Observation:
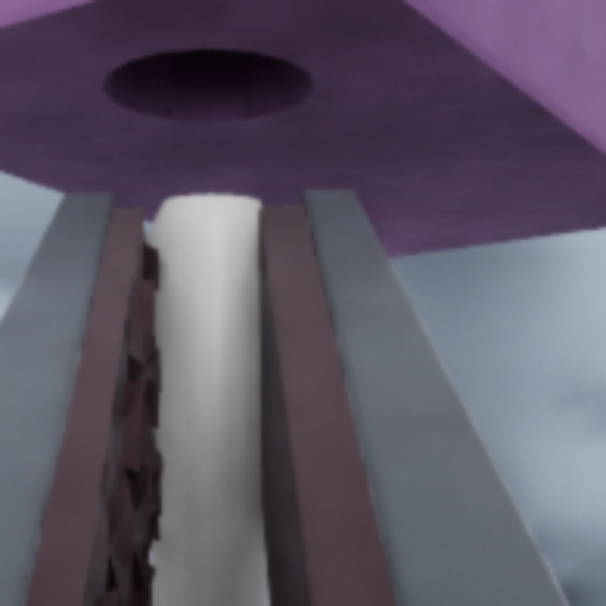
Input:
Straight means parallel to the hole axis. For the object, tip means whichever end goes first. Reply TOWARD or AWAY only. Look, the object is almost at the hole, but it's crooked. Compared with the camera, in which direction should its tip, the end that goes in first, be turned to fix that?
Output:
AWAY
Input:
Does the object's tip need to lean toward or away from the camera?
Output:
It needs to lean away from the camera.
